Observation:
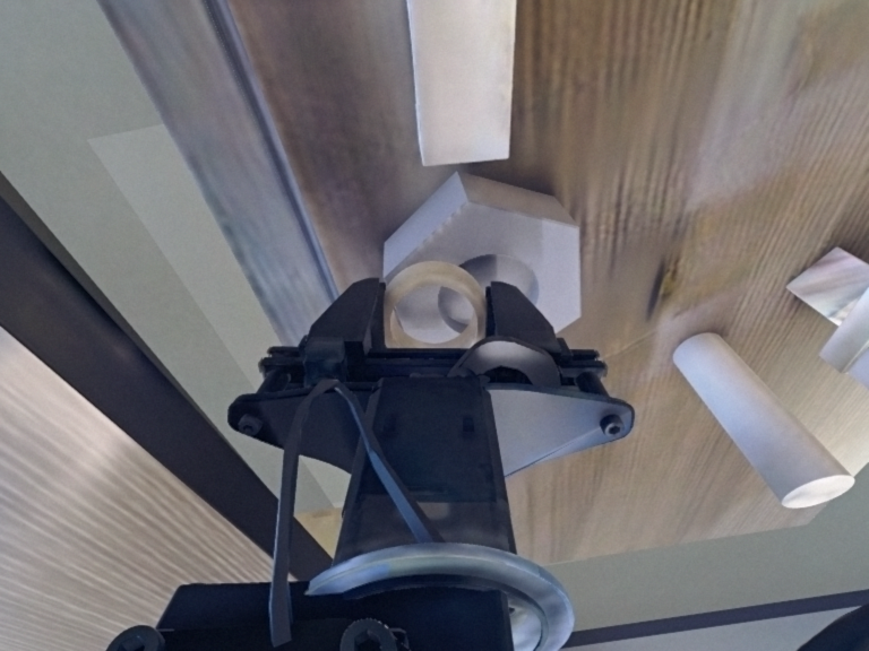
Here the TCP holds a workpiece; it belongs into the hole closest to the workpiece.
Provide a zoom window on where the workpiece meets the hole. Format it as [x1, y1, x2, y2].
[190, 90, 570, 470]
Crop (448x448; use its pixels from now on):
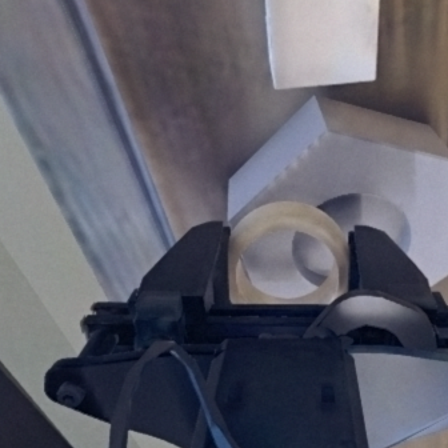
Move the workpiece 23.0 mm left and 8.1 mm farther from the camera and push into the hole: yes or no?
No. That move goes the wrong way. Swing the workpiece's rear end 12 degrees farther from the camera, pivoting on its leading end. Shift the workpiece 23.0 mm right and 8.1 mm farther from the camera. Then guide it straight in.
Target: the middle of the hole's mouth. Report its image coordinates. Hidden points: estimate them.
(351, 246)
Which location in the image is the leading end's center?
(287, 257)
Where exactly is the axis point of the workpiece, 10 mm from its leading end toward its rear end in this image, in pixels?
(287, 270)
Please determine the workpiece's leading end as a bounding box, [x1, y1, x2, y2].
[227, 200, 347, 308]
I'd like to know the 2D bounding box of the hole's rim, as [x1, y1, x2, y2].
[291, 192, 411, 292]
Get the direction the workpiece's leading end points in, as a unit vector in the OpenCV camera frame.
[0.00, -0.47, 0.88]
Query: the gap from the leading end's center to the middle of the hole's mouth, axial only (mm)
8.4
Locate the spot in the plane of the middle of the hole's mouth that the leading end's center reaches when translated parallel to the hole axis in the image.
(285, 243)
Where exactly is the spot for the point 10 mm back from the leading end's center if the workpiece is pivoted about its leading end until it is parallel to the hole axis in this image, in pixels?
(289, 275)
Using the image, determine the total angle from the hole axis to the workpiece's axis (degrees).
12
